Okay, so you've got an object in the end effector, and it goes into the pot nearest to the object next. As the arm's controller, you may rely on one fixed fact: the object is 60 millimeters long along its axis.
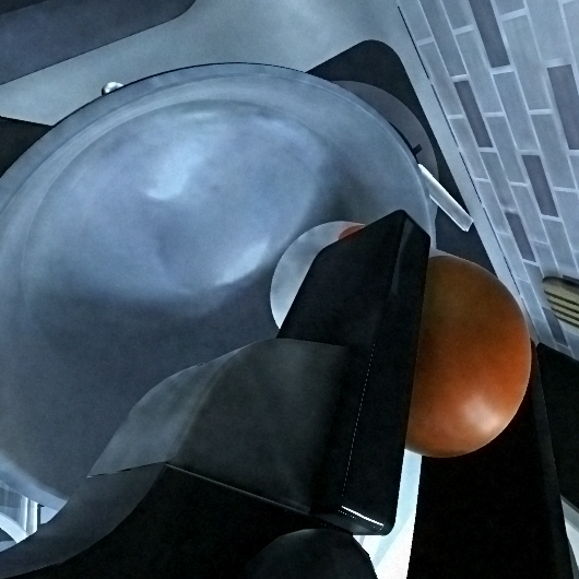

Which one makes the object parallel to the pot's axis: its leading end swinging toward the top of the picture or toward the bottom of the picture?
Up
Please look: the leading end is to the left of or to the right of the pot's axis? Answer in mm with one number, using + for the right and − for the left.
9
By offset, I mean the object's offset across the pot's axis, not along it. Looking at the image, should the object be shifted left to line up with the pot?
Yes
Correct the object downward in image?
Yes
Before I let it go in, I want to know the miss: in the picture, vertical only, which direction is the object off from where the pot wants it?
Up
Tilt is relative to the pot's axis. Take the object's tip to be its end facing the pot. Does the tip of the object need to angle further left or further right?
Further left
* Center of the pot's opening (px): (277, 285)
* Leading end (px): (335, 284)
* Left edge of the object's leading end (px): (269, 300)
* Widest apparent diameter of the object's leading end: 135 px
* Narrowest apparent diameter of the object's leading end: 115 px
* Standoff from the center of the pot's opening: 18 mm
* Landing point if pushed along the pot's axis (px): (308, 266)
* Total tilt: 9°
